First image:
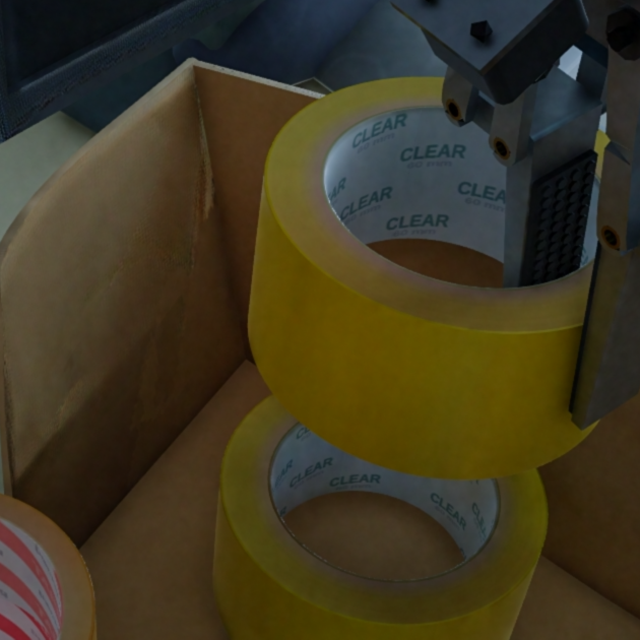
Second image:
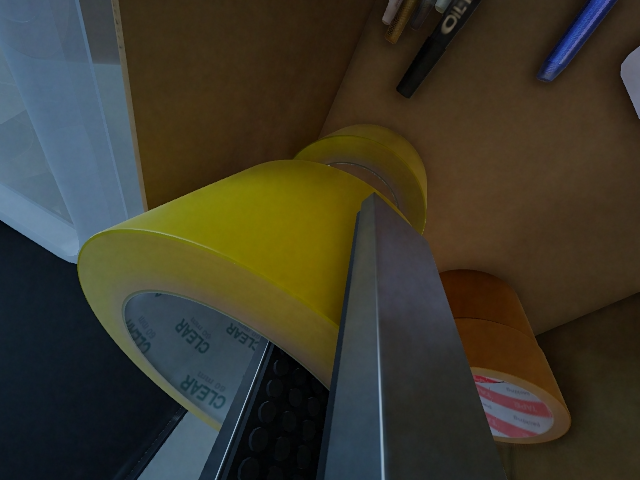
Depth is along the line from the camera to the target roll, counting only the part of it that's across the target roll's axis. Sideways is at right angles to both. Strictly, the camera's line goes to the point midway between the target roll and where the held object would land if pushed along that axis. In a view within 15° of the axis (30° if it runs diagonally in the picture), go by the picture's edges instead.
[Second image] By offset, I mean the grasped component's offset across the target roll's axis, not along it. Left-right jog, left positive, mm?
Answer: 1 mm

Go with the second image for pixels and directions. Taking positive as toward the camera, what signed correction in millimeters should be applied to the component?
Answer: -5 mm
